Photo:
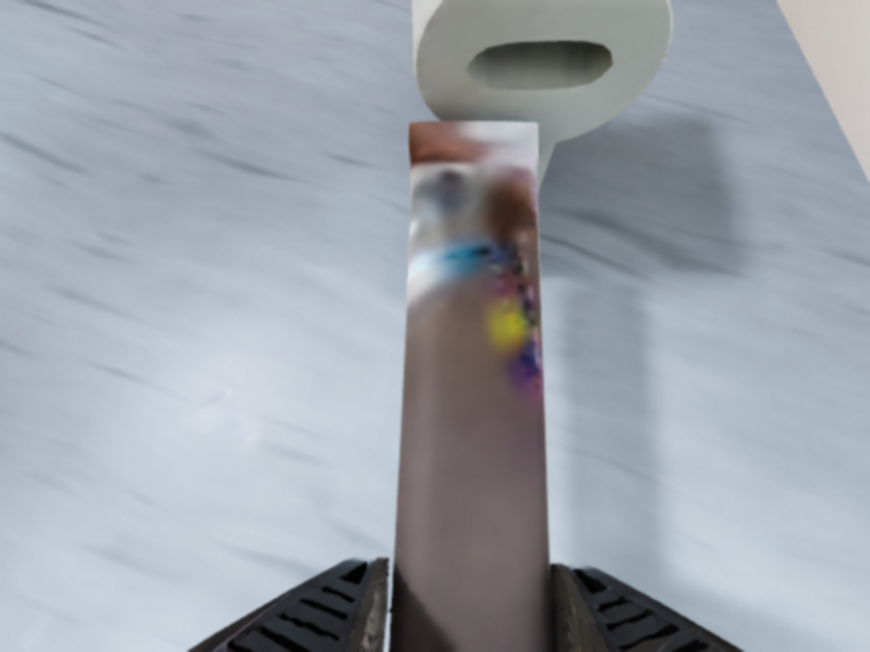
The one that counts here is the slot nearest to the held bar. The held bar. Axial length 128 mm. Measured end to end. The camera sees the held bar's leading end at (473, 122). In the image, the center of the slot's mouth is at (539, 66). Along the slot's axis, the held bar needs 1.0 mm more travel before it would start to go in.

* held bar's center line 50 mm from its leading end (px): (471, 409)
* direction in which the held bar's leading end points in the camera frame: [0.03, -0.95, 0.32]
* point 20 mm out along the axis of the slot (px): (552, 174)
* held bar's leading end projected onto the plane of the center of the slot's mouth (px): (473, 117)

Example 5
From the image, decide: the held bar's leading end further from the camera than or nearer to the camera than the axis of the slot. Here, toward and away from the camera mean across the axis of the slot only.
further

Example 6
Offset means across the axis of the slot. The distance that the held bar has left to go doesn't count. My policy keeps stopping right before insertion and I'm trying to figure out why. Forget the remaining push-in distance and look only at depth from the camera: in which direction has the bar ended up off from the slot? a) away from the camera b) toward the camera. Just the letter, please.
a

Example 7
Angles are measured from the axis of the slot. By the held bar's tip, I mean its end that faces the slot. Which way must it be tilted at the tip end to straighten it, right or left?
left

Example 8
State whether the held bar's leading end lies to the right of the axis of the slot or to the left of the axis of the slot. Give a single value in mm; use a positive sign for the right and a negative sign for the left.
-11.4

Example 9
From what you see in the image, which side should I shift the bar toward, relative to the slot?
The right

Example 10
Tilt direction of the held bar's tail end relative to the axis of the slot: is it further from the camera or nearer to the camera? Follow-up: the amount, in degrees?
further, 2 degrees

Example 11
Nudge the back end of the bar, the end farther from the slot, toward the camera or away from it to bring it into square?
Toward the camera
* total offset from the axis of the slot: 14.5 mm
